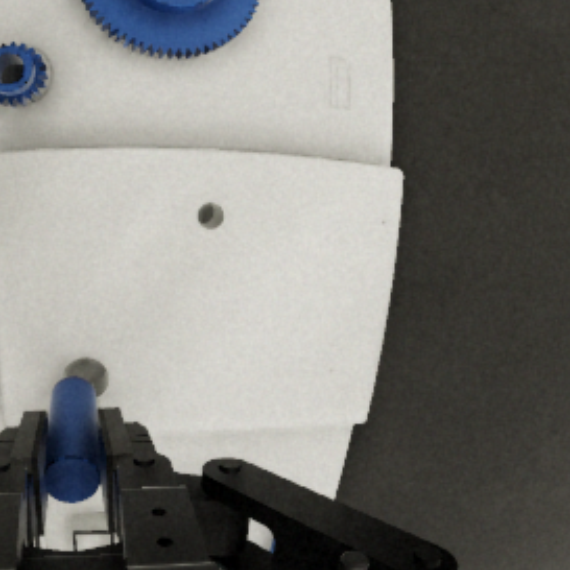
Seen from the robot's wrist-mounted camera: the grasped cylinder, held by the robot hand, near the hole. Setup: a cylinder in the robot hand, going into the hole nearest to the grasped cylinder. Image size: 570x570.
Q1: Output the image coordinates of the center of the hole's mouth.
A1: [85, 379]

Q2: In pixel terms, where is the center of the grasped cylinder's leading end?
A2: [73, 396]

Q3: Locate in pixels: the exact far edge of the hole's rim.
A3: [85, 400]

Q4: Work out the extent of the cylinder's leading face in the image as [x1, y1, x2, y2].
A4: [51, 375, 96, 415]

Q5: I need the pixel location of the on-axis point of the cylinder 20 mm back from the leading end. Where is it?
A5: [73, 425]

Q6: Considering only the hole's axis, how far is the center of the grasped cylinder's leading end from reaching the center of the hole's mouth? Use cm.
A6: 0.8 cm

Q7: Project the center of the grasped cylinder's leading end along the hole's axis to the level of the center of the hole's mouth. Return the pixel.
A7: [73, 386]

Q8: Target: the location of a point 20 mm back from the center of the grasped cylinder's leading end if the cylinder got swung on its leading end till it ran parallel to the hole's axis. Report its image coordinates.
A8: [72, 424]

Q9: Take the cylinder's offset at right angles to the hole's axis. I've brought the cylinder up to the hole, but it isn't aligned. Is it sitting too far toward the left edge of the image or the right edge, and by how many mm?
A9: The left edge, 4 mm

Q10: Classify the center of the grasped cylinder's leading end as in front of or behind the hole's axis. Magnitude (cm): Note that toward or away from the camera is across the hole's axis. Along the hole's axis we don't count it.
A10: 0.3 cm behind

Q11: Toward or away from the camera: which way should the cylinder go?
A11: Toward the camera
